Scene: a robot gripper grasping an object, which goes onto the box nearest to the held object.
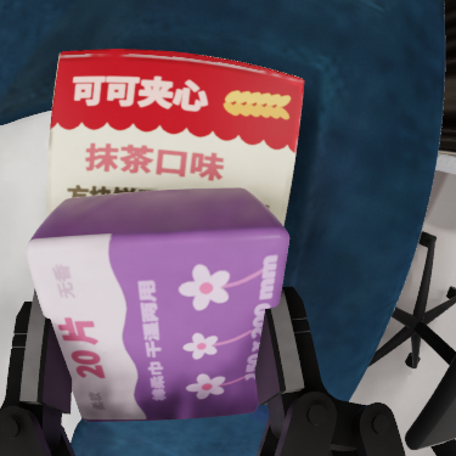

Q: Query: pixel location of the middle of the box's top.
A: (163, 239)
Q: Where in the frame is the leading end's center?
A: (158, 281)
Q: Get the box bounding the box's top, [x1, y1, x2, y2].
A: [56, 50, 309, 388]
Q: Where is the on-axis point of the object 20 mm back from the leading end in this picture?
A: (157, 310)
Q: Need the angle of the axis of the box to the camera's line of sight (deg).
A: 16
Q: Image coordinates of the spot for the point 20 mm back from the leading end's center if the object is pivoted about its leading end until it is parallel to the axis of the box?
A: (156, 304)
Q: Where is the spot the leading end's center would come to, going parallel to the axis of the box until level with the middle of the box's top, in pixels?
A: (158, 275)
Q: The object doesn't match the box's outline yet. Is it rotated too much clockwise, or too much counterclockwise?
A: It's rotated too much counterclockwise.
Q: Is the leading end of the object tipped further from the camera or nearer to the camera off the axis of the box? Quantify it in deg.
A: 7 deg nearer
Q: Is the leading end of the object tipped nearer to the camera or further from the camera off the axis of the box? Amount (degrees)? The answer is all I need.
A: 7 deg nearer
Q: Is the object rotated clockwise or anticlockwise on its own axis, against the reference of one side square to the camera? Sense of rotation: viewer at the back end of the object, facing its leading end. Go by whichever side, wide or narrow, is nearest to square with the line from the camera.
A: Anticlockwise
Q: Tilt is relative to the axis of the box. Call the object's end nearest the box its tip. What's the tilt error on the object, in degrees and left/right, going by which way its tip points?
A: 2° left
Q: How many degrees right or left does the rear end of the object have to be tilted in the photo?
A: 2° left.
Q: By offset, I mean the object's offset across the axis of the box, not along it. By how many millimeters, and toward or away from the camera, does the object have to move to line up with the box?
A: 16 mm toward the camera.
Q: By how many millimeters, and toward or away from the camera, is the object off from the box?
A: 16 mm away from the camera.
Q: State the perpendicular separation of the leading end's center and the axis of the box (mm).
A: 16
